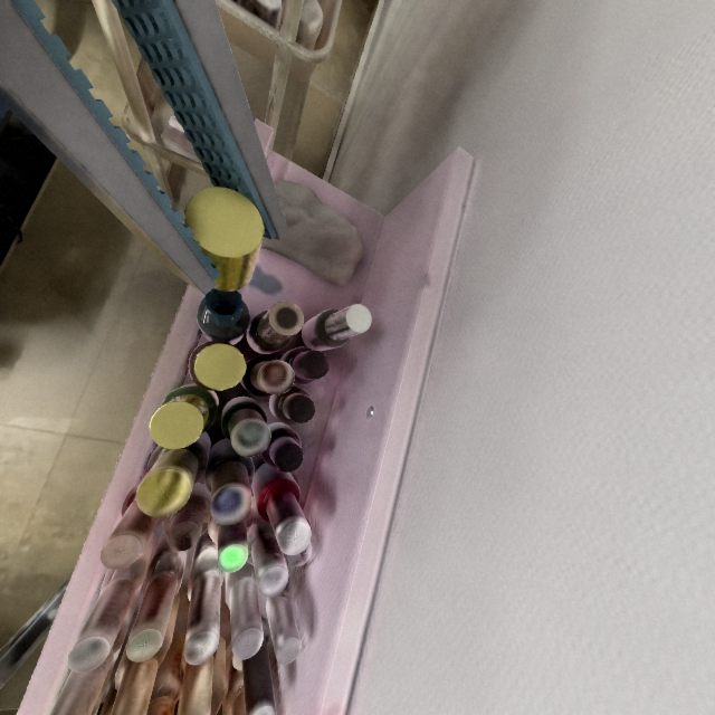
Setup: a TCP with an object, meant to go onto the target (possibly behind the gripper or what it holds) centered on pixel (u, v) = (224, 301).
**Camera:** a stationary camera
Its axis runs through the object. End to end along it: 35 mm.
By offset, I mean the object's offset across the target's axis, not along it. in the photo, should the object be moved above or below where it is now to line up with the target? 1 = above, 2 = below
2
